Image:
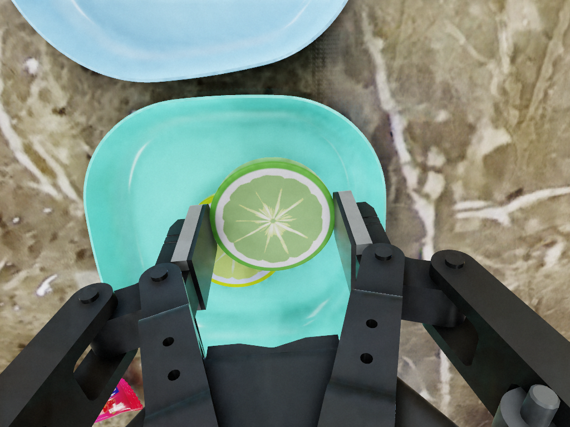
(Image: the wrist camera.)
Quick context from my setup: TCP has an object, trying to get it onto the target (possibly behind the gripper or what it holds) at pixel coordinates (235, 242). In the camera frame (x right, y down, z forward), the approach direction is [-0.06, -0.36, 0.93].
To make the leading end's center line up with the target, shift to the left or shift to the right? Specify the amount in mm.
16 mm left
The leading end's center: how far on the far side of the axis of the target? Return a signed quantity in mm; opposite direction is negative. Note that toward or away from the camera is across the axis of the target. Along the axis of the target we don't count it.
-26
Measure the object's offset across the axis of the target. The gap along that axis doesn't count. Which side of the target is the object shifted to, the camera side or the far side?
The camera side, 26 mm.
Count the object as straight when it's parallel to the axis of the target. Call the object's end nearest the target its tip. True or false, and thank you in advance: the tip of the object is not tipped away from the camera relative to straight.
True
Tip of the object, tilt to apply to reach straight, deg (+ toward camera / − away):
-8°
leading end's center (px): [272, 211]
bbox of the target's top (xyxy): [182, 193, 287, 287]
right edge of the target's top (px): [288, 245]
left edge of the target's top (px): [181, 240]
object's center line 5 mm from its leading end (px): [272, 217]
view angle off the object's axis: 29°
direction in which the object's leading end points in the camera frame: [-0.05, -0.49, 0.87]
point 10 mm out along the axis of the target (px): [234, 252]
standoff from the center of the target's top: 21 mm
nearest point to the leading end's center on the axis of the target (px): [232, 263]
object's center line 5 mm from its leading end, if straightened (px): [272, 215]
